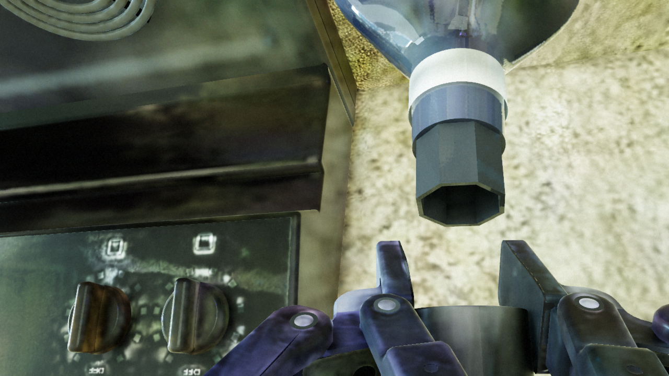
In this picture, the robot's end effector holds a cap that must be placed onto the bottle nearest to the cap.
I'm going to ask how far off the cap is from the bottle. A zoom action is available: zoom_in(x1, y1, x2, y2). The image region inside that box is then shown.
zoom_in(340, 106, 610, 376)
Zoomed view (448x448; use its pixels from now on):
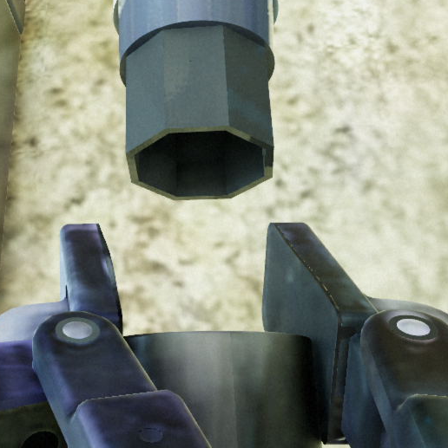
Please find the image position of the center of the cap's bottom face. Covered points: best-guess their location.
(206, 340)
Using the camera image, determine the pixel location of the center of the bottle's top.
(199, 165)
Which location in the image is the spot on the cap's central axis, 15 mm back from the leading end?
(212, 438)
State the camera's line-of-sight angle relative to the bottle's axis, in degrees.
59 deg
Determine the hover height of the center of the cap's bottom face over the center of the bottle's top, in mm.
31.0 mm
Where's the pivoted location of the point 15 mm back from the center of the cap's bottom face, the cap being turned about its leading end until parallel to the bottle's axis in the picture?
(210, 435)
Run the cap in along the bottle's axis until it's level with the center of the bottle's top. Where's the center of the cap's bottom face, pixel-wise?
(200, 175)
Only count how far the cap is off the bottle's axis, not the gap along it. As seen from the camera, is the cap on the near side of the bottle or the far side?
far
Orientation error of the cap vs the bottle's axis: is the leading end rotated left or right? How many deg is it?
left, 1 deg
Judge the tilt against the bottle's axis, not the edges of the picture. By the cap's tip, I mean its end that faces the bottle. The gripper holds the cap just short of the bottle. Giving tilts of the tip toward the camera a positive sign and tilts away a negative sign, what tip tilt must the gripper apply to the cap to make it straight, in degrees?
-15°
